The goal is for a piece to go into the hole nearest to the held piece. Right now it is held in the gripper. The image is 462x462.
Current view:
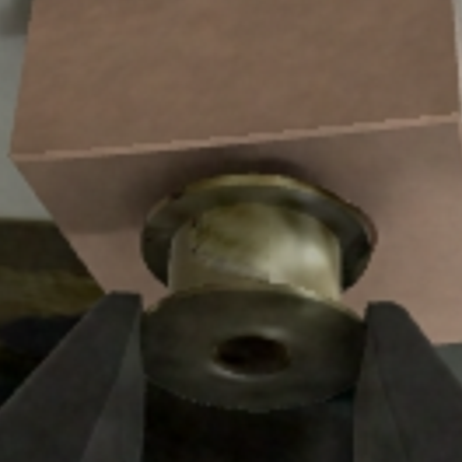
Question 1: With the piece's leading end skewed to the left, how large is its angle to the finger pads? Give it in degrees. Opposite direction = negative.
0.3

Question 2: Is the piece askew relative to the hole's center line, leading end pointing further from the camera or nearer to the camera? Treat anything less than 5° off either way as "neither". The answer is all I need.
Further

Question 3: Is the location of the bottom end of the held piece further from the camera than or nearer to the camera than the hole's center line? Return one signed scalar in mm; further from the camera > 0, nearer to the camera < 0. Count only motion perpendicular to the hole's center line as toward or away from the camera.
-9.2

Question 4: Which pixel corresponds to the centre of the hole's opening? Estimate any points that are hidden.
(260, 239)

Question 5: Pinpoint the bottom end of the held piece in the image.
(255, 244)

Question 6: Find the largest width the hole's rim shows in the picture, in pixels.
233 px

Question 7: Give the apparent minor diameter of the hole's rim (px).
108 px

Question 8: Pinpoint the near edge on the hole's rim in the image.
(262, 181)

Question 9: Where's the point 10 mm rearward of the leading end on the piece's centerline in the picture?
(252, 339)

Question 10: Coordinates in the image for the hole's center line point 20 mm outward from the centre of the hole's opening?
(255, 433)

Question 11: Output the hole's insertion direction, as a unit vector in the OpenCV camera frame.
[0.02, -0.74, 0.67]

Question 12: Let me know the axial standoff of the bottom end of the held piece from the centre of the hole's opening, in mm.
5.3 mm

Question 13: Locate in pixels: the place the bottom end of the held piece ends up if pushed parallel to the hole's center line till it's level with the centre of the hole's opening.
(257, 193)
